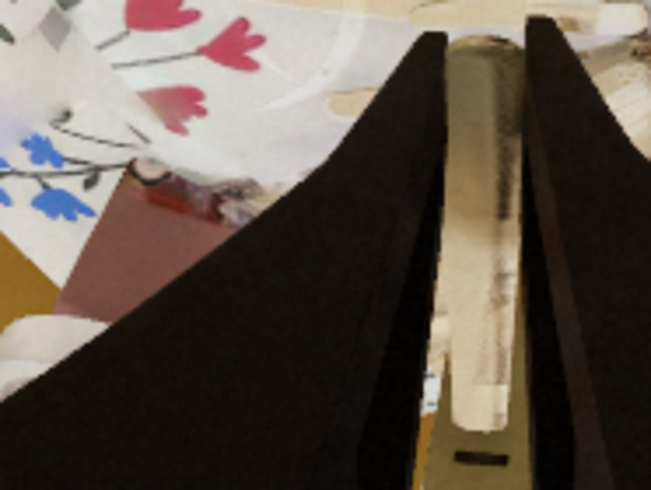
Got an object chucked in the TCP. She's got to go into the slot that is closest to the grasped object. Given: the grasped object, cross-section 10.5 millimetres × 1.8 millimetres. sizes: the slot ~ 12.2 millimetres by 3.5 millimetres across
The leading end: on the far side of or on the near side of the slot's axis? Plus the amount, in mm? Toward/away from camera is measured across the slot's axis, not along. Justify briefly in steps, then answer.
Leading end at (479, 427), slot at (481, 458)
Gap along the axis ≈ 20.8 mm
Pushed straight in, it lands at (481, 469)
Its miss has a component of 10.6 px to the near side
Scale that way ≈ 3.61 px/mm
Offset = 10.6 / 3.61 = 2.9 mm
Answer: near side, 2.9 mm
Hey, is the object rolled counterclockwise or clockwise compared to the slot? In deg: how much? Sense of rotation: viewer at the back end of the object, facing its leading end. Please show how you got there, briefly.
Across its leading end, its midline runs from (461, 426) to (498, 428)
Matched to the slot, that would run from (461, 425) to (498, 429)
So it's rolled about 2° counterclockwise
Answer: counterclockwise, 2°
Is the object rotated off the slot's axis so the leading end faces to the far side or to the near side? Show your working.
If it were straight, the object would be seen about 30° from end-on
It's seen about 21° from end-on
Its back end leans 30 - 21 = 9° to the near side, so its leading end points to the far side
Answer: far side
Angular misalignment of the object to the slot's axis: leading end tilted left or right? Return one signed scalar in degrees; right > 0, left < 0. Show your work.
Leading end at (479, 427)
50 mm back along its center line: (481, 326)
If it were straight, that would be at (475, 291)
The difference has a component of 4.4 px right
At about 6.05 px/mm, that's 4.4 / 6.05 = 0.7 mm
Its back end leans asin(0.7 / 50) = 1° that way, so its leading end points left
Answer: -1
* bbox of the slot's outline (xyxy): [452, 450, 509, 467]
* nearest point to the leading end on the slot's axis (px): (479, 416)
